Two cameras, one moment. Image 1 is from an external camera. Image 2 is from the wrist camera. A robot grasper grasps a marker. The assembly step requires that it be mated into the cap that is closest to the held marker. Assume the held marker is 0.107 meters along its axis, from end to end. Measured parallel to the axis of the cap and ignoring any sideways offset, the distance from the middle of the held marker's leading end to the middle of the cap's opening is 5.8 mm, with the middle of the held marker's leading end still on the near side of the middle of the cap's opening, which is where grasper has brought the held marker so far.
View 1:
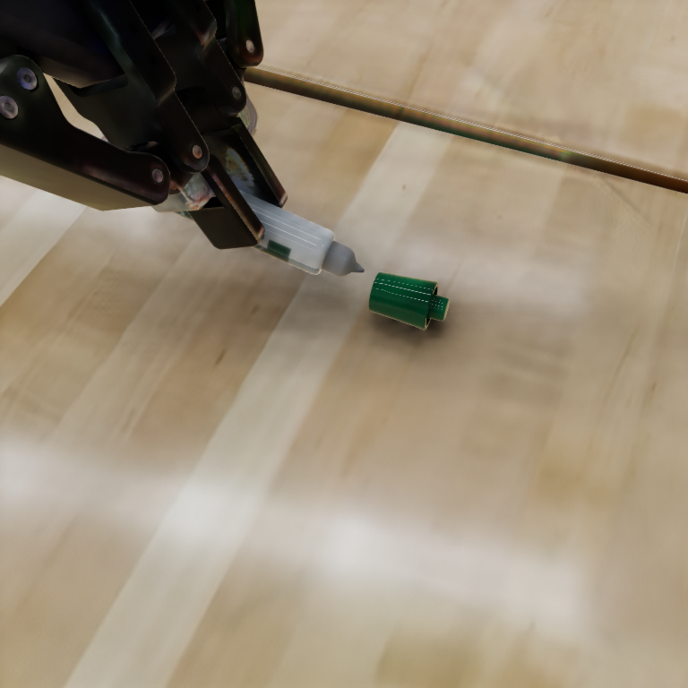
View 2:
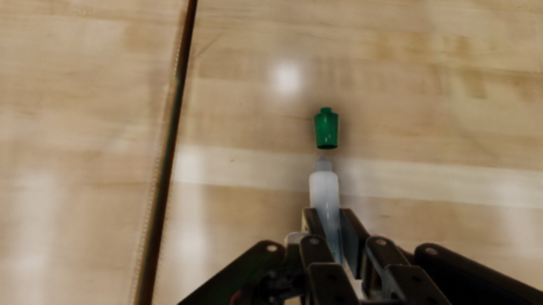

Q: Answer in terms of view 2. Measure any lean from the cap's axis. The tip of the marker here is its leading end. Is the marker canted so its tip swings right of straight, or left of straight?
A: Left
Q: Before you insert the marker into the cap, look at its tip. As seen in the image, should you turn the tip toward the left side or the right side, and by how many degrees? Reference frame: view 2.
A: The right side, 2 degrees
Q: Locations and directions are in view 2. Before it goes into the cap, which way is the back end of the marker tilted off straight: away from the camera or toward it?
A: The back end is tilted 14° toward the camera.
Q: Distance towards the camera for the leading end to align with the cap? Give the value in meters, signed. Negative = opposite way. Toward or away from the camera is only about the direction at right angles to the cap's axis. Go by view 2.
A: -0.0048
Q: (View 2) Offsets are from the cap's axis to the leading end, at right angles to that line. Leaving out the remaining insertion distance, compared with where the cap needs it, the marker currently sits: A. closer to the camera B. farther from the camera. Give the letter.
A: A
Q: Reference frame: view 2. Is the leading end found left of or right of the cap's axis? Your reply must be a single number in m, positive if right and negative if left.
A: -0.0038
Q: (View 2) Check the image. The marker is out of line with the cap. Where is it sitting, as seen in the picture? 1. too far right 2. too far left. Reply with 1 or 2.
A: 2
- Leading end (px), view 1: (364, 271)
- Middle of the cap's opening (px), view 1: (375, 291)
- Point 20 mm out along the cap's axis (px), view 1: (324, 278)
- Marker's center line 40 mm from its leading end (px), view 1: (265, 227)
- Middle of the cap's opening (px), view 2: (327, 146)
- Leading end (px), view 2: (321, 154)
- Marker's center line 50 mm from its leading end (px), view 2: (326, 231)
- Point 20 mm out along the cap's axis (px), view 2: (328, 176)
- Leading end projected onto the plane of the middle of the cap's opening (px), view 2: (321, 145)
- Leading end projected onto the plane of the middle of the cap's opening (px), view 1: (379, 275)
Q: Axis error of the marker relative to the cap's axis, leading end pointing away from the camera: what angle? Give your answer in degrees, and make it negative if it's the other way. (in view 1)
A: 11
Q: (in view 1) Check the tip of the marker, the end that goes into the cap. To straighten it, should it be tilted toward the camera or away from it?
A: Toward the camera
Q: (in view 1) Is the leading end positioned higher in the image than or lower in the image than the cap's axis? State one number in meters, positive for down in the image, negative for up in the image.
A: -0.0061
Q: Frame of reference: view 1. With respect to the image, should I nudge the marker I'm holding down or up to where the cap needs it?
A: down
